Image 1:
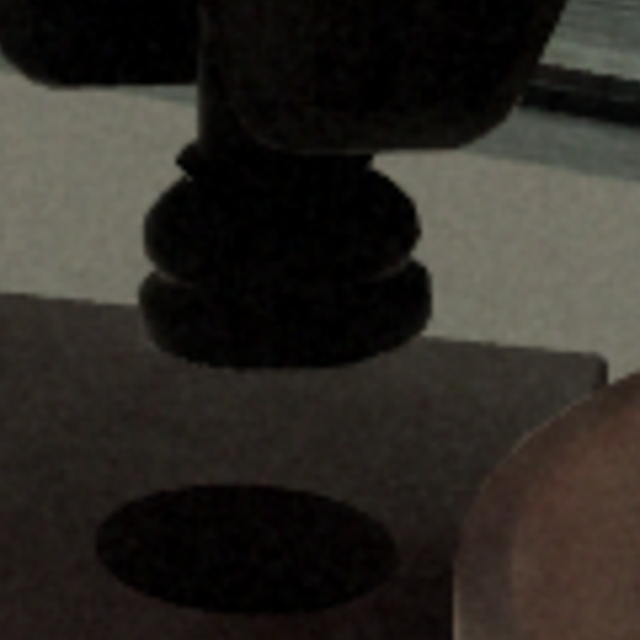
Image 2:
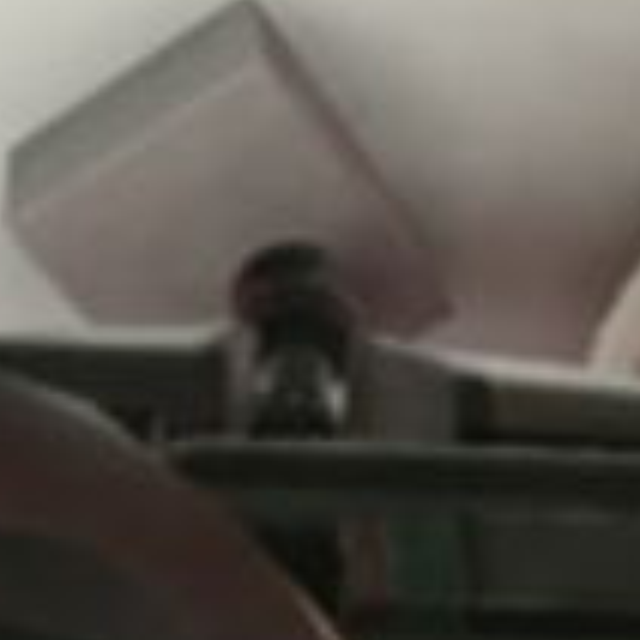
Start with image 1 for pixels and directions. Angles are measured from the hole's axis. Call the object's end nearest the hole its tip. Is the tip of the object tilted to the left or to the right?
The tip is tilted to the right.
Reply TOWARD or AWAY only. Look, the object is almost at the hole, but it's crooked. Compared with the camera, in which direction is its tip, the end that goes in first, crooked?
TOWARD
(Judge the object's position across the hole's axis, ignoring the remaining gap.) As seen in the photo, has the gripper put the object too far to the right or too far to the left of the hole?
It has put it too far to the right.
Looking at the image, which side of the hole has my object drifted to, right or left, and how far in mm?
Right, 1.3 mm
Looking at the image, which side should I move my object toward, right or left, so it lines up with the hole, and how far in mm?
Left, 1.3 mm
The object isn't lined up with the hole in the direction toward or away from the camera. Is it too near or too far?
Too far
